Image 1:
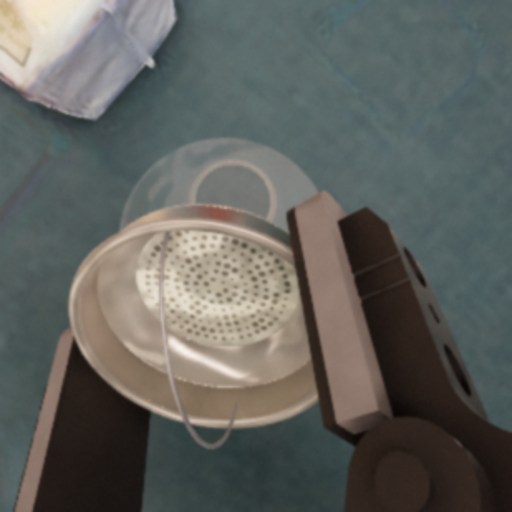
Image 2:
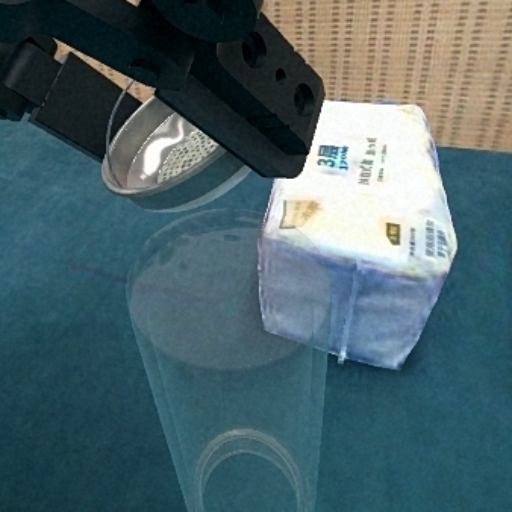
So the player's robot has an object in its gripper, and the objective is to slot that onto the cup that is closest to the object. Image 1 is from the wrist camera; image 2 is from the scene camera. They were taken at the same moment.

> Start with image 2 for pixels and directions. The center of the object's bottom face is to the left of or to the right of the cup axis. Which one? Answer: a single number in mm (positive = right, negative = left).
-0.5

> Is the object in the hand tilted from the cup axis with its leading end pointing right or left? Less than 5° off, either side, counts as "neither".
right

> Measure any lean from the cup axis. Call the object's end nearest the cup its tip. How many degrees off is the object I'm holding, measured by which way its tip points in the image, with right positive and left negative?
27°

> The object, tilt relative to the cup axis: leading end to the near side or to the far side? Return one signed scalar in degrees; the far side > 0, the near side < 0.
1

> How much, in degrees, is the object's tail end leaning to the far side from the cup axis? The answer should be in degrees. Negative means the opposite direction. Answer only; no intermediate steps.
-1

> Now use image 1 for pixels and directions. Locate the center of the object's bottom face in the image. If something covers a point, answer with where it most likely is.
(216, 285)

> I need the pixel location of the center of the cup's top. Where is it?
(224, 245)

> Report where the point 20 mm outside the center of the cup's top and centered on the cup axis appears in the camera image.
(221, 258)

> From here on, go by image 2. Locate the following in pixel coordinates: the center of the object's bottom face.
(209, 157)

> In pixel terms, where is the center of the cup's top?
(224, 273)

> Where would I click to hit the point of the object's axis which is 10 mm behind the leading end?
(189, 131)

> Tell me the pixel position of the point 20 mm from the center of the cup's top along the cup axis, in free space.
(219, 228)

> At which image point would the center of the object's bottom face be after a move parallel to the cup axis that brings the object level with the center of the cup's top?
(222, 273)

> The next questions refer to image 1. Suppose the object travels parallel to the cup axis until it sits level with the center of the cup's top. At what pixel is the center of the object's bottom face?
(223, 247)
